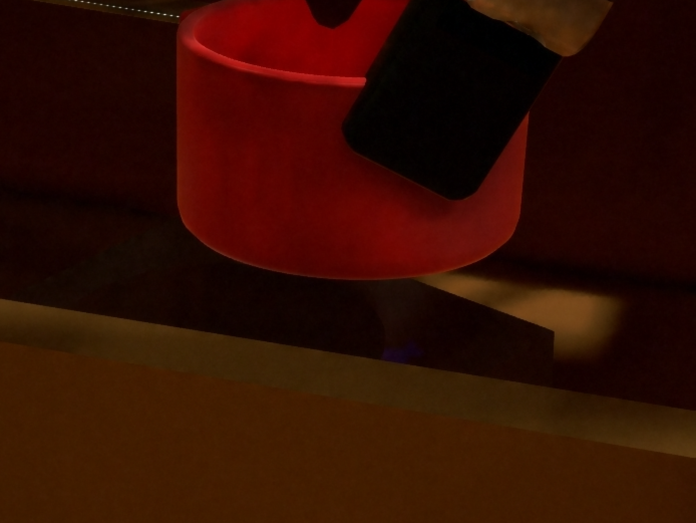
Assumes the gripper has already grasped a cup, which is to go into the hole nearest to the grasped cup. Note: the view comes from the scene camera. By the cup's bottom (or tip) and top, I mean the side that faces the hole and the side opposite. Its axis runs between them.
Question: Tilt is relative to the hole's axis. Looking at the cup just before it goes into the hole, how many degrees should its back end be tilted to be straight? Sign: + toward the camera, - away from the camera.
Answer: +5.8°

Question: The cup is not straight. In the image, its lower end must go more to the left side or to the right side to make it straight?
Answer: right

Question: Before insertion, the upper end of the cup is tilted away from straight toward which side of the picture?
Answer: Right

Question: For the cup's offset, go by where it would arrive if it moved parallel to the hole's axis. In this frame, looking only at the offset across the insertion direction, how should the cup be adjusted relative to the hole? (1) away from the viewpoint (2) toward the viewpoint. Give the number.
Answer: 1

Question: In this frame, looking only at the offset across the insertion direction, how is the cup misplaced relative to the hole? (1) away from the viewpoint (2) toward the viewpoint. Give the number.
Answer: 2

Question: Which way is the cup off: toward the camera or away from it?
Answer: Toward the camera, 10 mm.

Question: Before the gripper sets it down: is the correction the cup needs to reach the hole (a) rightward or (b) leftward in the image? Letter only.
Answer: b
